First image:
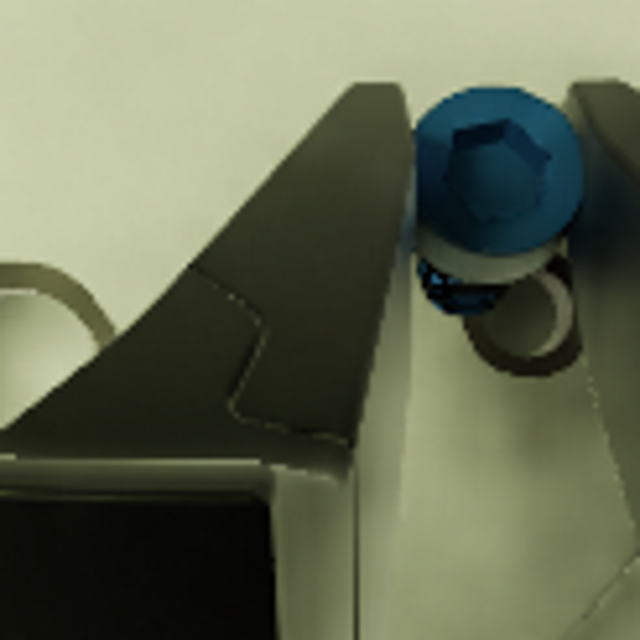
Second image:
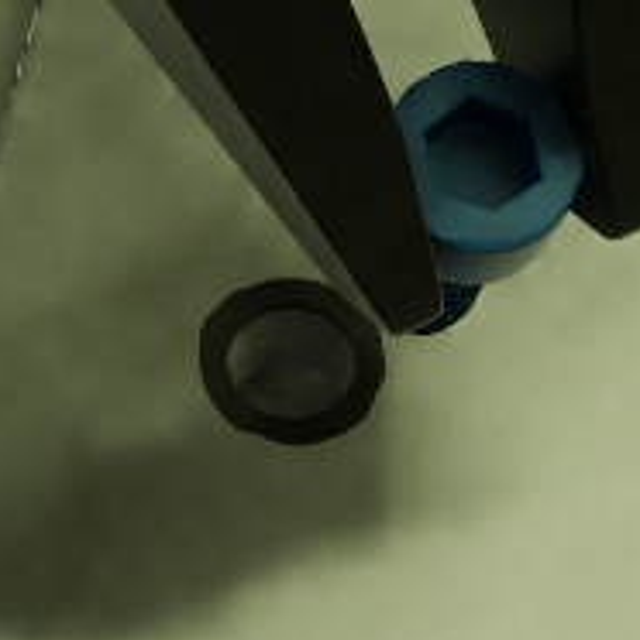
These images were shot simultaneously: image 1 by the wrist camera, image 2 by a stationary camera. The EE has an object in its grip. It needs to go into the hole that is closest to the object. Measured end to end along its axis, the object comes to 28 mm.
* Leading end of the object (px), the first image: [463, 271]
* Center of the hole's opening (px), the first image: [527, 312]
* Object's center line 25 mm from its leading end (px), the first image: [492, 181]
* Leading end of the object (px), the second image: [416, 278]
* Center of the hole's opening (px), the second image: [291, 360]
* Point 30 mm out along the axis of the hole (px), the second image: [304, 161]
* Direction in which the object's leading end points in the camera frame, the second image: [-0.14, 0.21, 0.97]
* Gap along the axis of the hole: 12.3 mm
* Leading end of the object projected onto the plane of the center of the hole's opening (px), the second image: [409, 356]
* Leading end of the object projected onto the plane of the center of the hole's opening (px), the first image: [450, 279]

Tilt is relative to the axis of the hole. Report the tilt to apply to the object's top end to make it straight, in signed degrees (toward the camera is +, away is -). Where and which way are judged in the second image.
-9°

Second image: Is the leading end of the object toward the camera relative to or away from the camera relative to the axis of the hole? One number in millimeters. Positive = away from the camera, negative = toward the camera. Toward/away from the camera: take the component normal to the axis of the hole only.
+1.0

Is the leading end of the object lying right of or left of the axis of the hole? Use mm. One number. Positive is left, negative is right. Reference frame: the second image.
-8.0

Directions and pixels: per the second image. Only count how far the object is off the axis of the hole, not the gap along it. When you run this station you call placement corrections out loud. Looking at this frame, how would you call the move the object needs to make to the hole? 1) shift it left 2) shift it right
1

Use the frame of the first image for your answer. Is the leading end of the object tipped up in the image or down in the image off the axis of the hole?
Down

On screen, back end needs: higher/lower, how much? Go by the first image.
Lower, 12°
